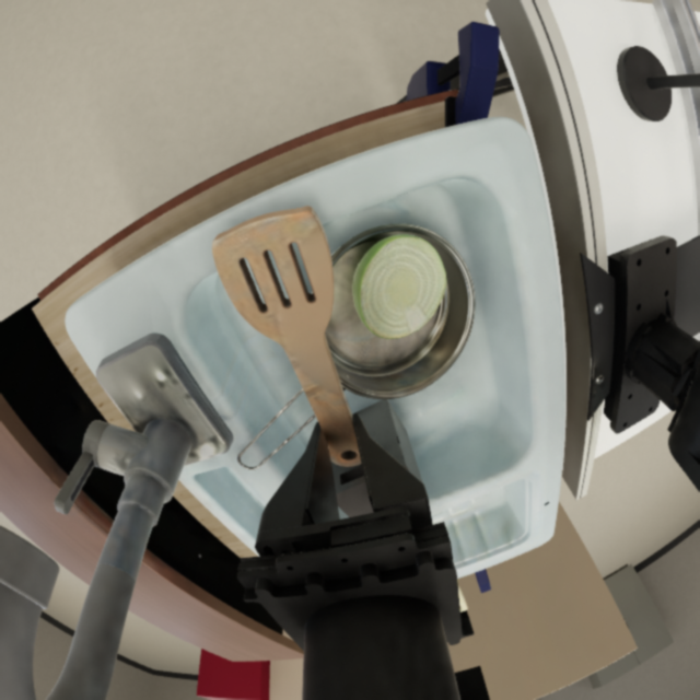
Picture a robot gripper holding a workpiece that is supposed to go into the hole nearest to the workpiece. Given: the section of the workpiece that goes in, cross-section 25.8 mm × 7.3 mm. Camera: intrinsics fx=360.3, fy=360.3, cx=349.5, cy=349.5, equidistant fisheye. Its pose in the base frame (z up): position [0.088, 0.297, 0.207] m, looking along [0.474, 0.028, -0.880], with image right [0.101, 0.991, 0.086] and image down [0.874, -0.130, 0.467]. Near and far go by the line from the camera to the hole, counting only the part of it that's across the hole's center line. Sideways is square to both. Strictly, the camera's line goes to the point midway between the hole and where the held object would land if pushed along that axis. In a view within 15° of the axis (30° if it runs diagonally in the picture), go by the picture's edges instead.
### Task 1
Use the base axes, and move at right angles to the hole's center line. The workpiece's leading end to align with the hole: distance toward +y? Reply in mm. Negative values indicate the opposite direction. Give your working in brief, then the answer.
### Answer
Move to the right ≈ -1.2 mm, along [-0.35, 0.86, -0.37]
Move further from the camera ≈ -4.8 mm, along [0.14, -0.35, -0.93]
y: -1.2 × 0.86 + -4.8 × -0.35 = 0.6 mm
Answer: 0.6
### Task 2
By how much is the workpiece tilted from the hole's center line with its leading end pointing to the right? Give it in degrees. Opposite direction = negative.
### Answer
-9
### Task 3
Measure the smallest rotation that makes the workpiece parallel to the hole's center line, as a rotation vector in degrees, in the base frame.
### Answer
[4, -10, 14]
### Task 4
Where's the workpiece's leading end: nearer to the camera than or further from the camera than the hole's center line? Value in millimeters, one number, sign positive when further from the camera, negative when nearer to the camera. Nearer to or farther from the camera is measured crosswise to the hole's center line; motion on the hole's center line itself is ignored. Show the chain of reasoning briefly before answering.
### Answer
Leading end at (353, 461), hole at (359, 472)
Gap along the axis ≈ 5.8 mm
Pushed straight in, it lands at (357, 466)
Its miss has a component of 5.0 px further from the camera
Scale that way ≈ 1.06 px/mm
Offset = 5.0 / 1.06 = 4.7 mm
Answer: 4.7
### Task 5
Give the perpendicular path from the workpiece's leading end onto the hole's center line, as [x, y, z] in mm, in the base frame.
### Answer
[-0.2, 0.6, 4.9]
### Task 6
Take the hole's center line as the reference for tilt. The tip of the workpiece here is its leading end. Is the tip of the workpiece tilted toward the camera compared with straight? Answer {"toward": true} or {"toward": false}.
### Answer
{"toward": false}
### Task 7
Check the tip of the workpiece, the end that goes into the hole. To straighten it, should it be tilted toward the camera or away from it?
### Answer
Toward the camera
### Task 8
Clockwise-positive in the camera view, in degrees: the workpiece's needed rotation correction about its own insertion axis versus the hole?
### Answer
-4°
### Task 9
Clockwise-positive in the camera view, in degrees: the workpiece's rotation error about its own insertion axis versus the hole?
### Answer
4°
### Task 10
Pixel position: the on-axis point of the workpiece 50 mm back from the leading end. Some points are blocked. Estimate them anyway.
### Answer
(333, 412)
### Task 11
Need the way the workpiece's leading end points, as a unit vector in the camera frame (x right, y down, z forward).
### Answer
[0.22, 0.75, 0.62]
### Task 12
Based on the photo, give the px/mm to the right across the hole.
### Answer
1.6
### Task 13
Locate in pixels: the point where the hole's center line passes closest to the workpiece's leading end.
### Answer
(355, 466)
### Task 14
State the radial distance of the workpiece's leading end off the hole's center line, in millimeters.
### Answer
4.9 mm
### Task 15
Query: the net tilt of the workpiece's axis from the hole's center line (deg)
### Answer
18 degrees
